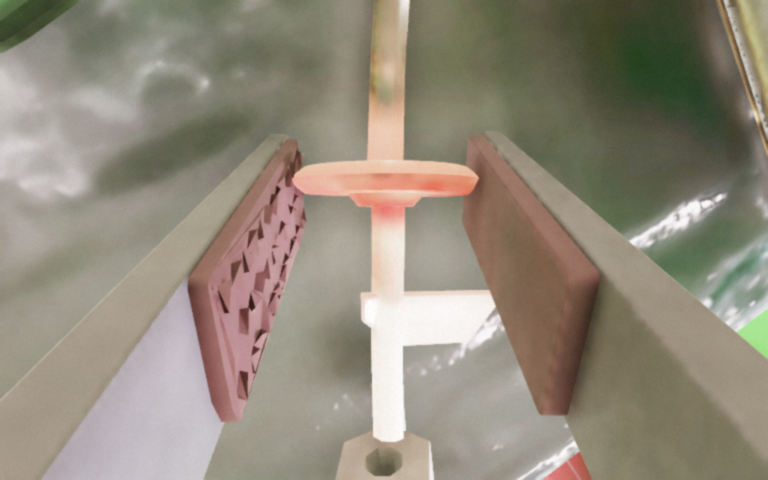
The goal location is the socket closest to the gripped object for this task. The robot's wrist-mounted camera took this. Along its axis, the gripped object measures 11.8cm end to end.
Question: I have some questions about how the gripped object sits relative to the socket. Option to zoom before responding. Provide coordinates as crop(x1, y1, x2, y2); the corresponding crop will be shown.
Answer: crop(250, 210, 520, 480)
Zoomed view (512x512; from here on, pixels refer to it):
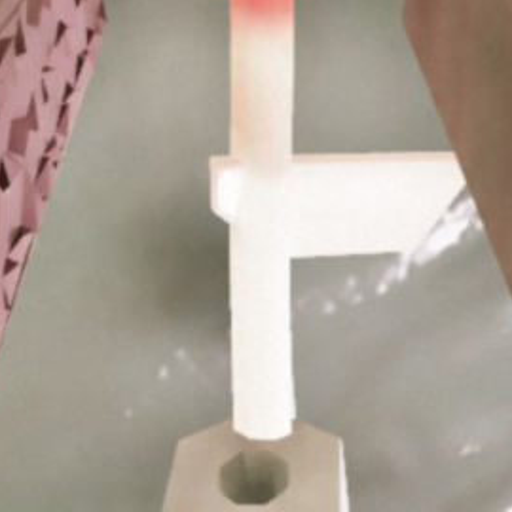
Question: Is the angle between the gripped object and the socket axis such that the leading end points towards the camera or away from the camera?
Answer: Towards
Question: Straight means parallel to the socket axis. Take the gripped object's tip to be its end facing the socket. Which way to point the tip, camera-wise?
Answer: Away from the camera.
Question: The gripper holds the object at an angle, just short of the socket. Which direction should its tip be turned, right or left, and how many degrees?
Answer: Right, 8.3 degrees
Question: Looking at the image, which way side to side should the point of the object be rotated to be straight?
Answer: Right
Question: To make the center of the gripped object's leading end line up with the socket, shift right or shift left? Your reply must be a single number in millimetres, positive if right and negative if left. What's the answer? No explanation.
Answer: -2
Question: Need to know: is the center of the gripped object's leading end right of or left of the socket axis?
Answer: Right
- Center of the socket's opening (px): [253, 476]
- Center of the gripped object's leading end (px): [262, 427]
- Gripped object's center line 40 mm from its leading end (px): [265, 71]
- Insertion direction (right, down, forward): [0.11, 0.94, 0.32]
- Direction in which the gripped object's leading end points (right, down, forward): [-0.01, 1.00, 0.06]
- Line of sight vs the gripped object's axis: 62.9°
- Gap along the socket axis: 7 mm
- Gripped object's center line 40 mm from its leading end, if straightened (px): [216, 97]
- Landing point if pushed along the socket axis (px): [268, 474]
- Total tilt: 16.9°
